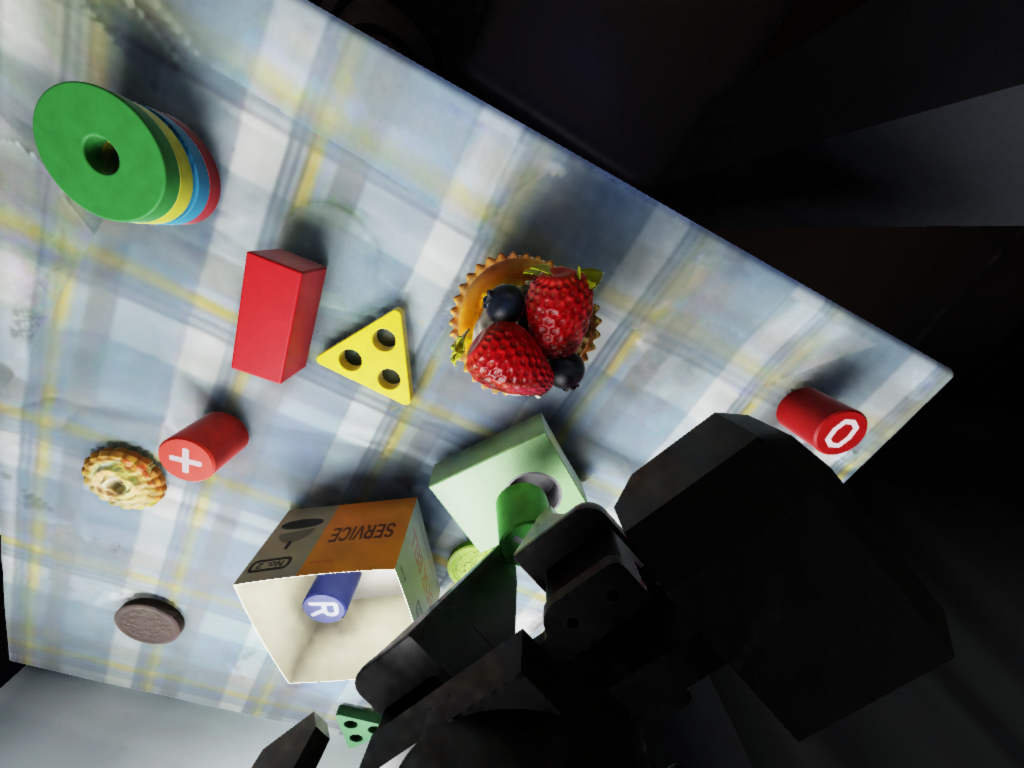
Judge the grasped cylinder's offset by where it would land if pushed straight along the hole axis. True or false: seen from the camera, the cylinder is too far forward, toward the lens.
True

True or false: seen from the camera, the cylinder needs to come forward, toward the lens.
False

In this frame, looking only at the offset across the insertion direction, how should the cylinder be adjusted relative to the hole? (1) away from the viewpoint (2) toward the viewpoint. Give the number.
1

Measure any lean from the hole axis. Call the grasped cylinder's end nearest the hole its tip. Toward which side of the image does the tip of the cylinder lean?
Left

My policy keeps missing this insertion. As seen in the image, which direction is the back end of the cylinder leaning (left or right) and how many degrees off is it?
Right, 4 degrees

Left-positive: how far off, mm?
6.8 mm

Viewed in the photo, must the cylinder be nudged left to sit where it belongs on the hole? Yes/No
No

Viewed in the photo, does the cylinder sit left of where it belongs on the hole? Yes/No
Yes
